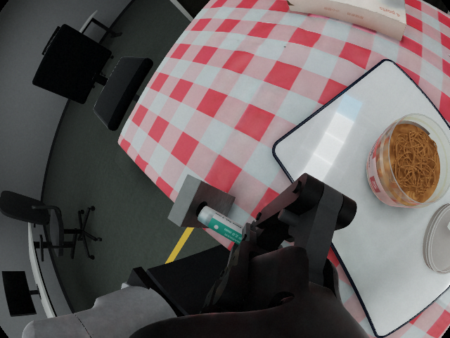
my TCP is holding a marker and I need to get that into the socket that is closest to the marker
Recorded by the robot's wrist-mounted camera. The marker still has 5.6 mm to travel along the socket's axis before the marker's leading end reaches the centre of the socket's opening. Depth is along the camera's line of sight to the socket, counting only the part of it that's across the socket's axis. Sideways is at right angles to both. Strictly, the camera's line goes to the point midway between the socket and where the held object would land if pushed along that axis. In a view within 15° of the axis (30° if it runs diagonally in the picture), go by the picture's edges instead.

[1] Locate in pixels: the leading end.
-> (201, 212)
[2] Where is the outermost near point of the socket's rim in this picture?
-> (197, 207)
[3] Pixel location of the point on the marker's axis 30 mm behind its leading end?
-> (230, 229)
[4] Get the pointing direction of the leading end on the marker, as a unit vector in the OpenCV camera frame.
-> [-0.86, -0.46, 0.21]
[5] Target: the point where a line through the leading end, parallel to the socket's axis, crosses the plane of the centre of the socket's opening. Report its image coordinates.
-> (196, 209)
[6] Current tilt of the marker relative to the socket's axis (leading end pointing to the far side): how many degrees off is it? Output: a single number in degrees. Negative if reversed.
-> -18
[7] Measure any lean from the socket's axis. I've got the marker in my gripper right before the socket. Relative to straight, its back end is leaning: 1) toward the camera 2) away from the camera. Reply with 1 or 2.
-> 2
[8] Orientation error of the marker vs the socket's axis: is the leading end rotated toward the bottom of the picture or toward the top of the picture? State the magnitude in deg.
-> up, 2°
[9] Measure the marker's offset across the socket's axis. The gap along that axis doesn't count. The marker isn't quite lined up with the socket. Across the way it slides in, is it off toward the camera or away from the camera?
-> toward
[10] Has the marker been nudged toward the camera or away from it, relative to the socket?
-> Toward it
